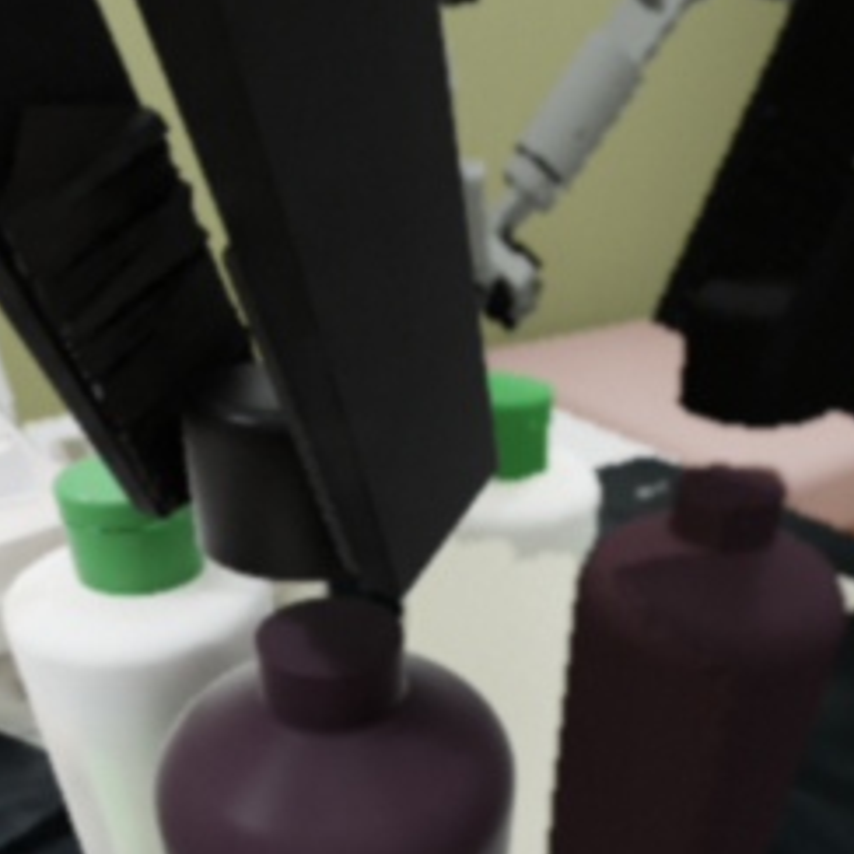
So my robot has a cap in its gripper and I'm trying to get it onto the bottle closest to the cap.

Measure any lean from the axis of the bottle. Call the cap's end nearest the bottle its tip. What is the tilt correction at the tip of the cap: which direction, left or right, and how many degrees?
Right, 2°

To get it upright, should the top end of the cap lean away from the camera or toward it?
toward

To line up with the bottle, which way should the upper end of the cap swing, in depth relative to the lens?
Toward the lens

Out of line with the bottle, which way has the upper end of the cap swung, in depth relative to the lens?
Away from the lens

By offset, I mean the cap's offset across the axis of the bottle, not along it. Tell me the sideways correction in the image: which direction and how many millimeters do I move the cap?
Right, 2 mm

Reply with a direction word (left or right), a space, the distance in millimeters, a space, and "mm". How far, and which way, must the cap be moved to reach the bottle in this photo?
right 2 mm

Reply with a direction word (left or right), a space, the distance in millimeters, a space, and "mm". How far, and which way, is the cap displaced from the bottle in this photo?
left 2 mm
